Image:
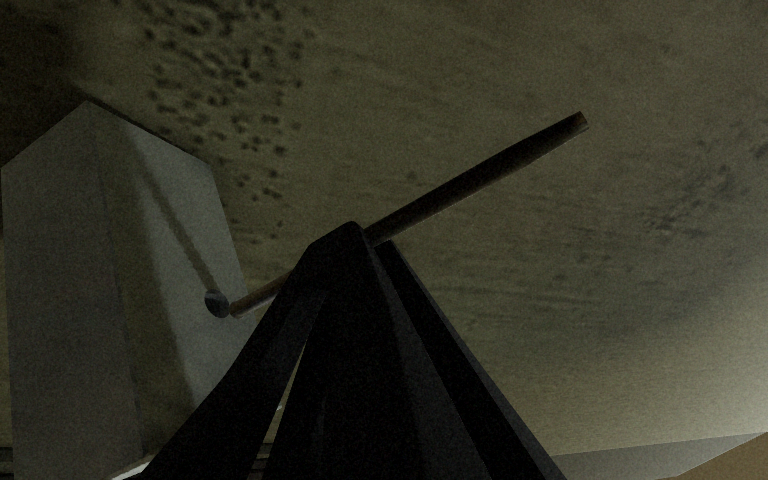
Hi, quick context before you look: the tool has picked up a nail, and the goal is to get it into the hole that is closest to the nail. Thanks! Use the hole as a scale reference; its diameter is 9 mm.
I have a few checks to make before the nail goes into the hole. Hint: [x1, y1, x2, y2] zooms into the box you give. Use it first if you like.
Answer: [180, 260, 340, 420]
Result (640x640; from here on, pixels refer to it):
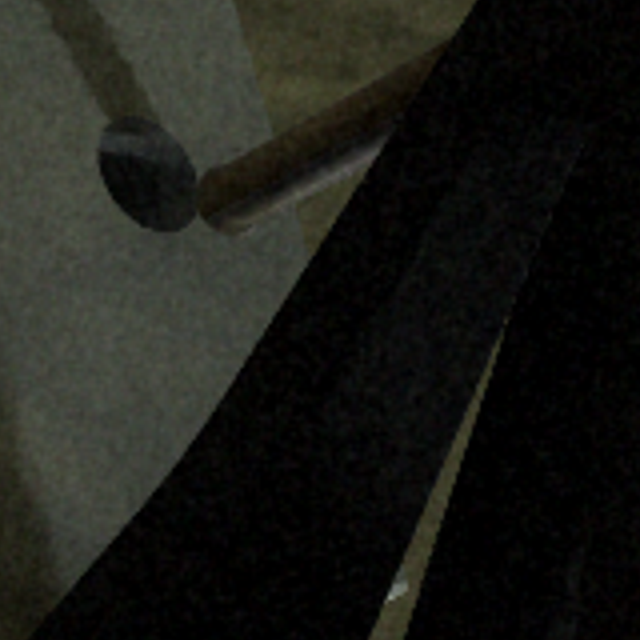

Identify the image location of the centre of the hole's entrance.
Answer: [150, 173]

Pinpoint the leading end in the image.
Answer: [221, 205]

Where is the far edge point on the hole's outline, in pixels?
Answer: [187, 154]

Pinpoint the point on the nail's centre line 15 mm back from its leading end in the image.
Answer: [361, 128]

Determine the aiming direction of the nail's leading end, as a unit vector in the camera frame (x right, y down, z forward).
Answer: [-0.80, 0.43, 0.43]

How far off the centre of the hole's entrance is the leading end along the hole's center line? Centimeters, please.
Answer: 0.3 cm

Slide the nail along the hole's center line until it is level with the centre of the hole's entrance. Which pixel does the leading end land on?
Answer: [187, 224]

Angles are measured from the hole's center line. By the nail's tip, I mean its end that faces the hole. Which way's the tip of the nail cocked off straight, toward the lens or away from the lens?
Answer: Away

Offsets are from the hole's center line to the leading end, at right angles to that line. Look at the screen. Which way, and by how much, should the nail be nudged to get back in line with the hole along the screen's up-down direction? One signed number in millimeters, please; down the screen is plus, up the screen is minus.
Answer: -4 mm

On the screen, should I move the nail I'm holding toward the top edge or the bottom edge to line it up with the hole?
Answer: top
